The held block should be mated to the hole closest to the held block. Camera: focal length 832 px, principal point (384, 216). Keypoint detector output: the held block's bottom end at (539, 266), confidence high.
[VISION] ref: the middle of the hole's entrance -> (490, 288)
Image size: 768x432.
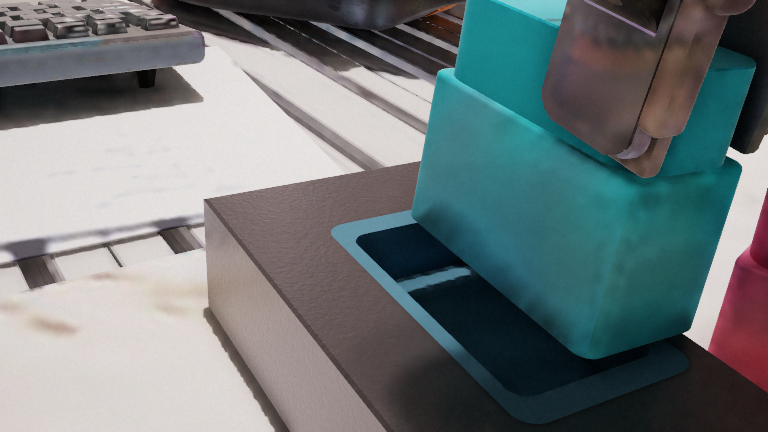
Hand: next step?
Tilt the held block's top 4° to the left, pivoting on its bottom. Move the held block 10 mm to the left and 6 mm nearer to the camera. Then slide it straight in.
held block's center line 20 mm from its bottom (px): (559, 186)
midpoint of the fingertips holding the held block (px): (659, 123)
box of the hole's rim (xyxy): [349, 211, 661, 401]
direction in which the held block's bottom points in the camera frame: [-0.13, 0.89, 0.45]
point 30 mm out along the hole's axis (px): (506, 166)
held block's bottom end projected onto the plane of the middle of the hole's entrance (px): (537, 281)
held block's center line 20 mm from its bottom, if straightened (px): (552, 186)
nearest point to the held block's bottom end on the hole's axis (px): (492, 273)
